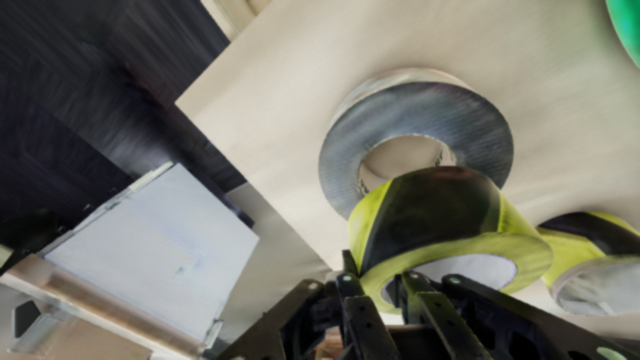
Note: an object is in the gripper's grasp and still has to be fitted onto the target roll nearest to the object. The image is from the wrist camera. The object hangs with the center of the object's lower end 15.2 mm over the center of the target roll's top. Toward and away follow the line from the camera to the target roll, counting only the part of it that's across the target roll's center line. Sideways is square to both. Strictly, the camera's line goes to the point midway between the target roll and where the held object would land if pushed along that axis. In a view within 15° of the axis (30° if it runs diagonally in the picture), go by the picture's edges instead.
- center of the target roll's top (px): (403, 178)
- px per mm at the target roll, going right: 1.4
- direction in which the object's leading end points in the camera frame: [-0.02, -0.68, 0.74]
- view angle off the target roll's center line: 36 degrees
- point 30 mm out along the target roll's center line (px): (408, 204)
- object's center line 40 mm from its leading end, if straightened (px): (428, 266)
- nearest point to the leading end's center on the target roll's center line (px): (405, 190)
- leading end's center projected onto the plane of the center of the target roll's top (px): (415, 207)
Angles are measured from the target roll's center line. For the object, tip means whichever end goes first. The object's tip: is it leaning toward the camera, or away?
toward
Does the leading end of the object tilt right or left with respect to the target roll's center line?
left
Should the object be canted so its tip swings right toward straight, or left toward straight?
Right
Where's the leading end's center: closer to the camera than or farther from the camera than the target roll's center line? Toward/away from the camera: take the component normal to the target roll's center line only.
farther
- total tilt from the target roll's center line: 13 degrees
